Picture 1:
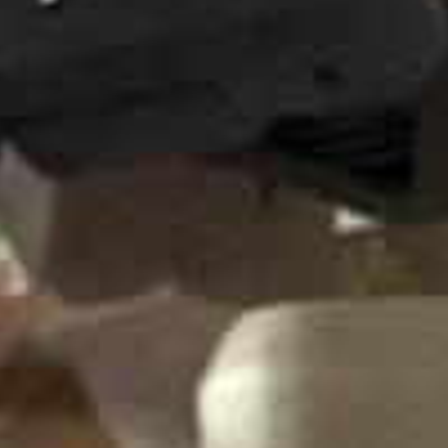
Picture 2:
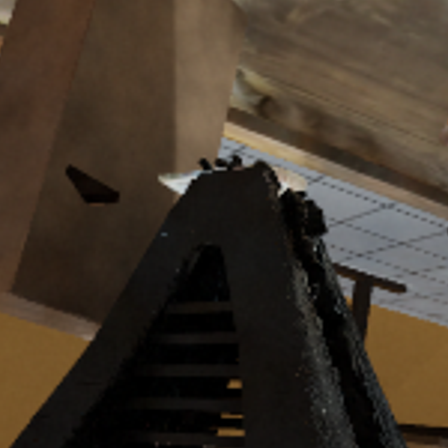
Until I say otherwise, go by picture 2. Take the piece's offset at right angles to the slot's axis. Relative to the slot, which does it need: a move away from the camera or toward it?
toward
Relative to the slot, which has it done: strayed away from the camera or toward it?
away
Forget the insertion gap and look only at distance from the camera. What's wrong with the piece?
Too far from the camera.
